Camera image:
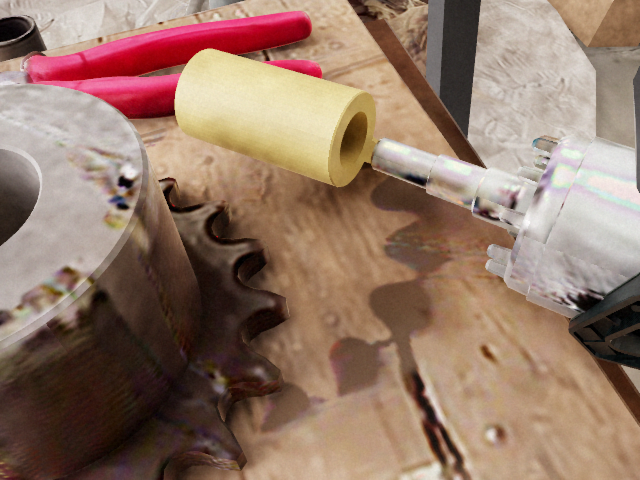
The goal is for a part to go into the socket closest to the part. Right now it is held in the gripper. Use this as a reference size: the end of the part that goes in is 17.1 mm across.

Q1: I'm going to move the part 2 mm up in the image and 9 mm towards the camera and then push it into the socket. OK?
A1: No. Swing the part's tail end 3 degrees up in the image and 3 degrees towards the camera, pivoting on its leading end. Then make that move, and slide it straight in.
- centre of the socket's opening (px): (354, 140)
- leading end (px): (377, 152)
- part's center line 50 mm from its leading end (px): (519, 204)
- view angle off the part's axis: 72 degrees
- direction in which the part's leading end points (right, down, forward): [-0.87, -0.37, 0.33]
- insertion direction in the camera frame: [-0.86, -0.33, 0.38]
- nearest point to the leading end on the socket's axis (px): (369, 145)
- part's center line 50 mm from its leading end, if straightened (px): (521, 197)
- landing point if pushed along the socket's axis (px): (362, 147)
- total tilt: 4 degrees
